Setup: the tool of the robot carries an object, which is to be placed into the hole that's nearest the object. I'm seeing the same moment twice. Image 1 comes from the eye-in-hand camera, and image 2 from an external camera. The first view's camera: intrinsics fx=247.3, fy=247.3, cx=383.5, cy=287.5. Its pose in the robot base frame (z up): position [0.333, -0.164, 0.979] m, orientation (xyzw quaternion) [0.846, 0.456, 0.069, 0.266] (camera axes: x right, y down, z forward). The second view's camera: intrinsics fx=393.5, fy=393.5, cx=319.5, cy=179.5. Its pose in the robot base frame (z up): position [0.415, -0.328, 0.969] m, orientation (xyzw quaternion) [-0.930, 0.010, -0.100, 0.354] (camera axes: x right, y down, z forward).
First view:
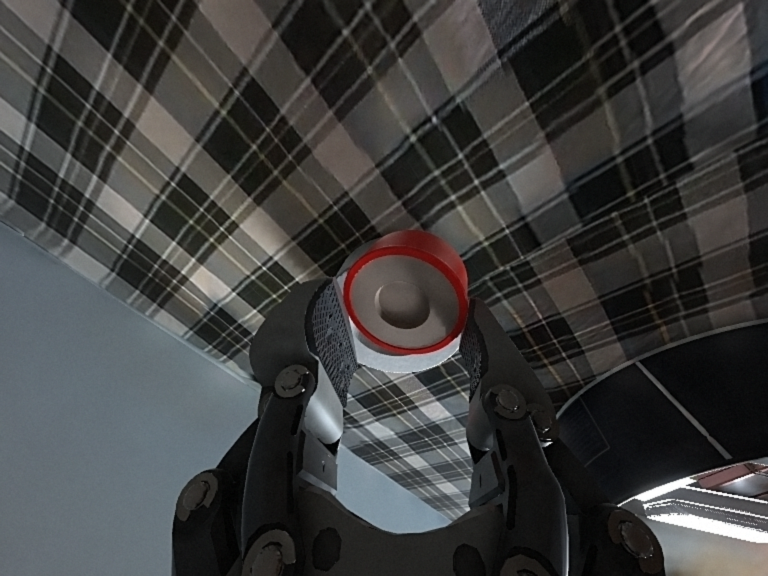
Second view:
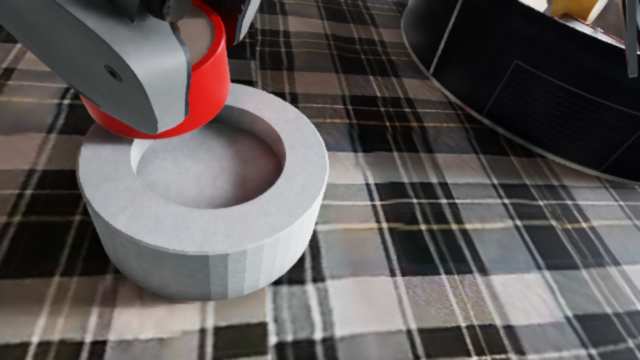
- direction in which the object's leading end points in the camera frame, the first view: [0.28, -0.48, 0.83]
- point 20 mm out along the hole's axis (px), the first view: (389,348)
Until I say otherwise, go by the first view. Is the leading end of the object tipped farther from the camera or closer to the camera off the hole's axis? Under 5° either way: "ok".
ok
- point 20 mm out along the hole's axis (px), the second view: (210,104)
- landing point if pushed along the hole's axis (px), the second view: (162,99)
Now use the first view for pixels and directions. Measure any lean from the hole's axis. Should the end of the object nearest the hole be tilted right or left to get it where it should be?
left
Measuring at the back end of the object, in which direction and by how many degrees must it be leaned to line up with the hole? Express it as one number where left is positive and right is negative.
-9°
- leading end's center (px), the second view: (161,89)
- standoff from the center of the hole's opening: 4 mm
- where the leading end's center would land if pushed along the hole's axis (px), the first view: (412,276)
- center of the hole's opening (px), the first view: (393,323)
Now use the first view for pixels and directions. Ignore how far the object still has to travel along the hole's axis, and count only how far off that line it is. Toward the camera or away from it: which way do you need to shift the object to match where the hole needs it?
Away
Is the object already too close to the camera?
Yes
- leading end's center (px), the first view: (412,280)
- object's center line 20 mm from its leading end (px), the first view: (403,301)
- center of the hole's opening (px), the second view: (212,149)
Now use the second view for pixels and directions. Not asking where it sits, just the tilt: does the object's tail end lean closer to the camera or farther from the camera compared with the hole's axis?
closer
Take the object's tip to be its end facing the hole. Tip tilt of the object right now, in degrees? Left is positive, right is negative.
-7°
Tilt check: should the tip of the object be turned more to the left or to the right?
left
